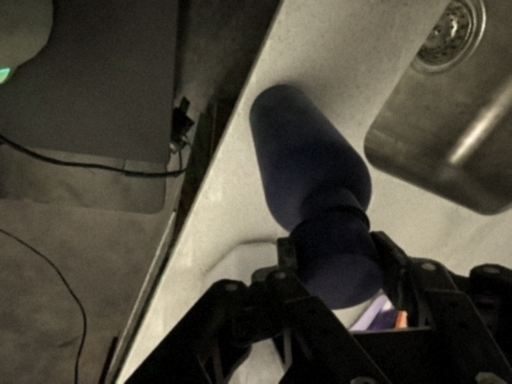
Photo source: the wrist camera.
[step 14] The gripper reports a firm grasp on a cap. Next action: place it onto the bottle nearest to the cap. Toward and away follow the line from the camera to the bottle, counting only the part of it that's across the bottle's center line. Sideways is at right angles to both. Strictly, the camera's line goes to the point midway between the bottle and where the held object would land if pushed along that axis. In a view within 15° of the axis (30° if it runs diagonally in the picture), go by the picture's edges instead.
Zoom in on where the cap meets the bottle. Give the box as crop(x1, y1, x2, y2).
crop(220, 190, 400, 370)
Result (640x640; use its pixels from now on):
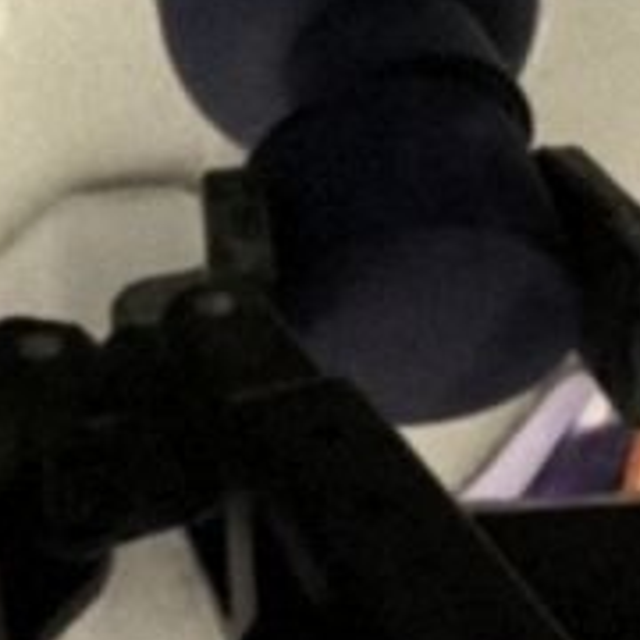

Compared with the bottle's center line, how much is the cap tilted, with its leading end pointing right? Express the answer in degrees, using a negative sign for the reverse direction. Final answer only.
7

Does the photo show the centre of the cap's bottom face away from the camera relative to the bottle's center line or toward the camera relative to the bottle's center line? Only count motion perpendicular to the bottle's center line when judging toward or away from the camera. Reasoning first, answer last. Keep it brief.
Leading end at (382, 182), bottle at (419, 150)
Gap along the axis ≈ 11.7 mm
Pushed straight on, it lands at (362, 135)
Its miss has a component of 36.5 px toward the camera
Scale that way ≈ 4.94 px/mm
Offset = 36.5 / 4.94 = 7.4 mm
Answer: toward

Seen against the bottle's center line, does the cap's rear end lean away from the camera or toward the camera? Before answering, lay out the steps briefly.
Leading end at (382, 182)
20 mm back along its center line: (410, 291)
If it were straight, that would be at (423, 277)
The difference has a component of 9.5 px away from the camera
At about 5.4 px/mm, that's 9.5 / 5.4 = 1.8 mm
Its rear end leans asin(1.8 / 20) = 5° that way, so its leading end points toward the camera
Answer: away
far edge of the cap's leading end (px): (424, 266)
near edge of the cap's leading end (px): (333, 85)
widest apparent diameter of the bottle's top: 234 px
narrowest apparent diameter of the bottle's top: 176 px
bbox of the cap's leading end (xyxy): [239, 73, 529, 275]
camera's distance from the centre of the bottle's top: 19.1 cm
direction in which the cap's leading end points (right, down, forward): [-0.01, -0.61, 0.79]
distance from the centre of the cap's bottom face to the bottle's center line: 10.3 mm
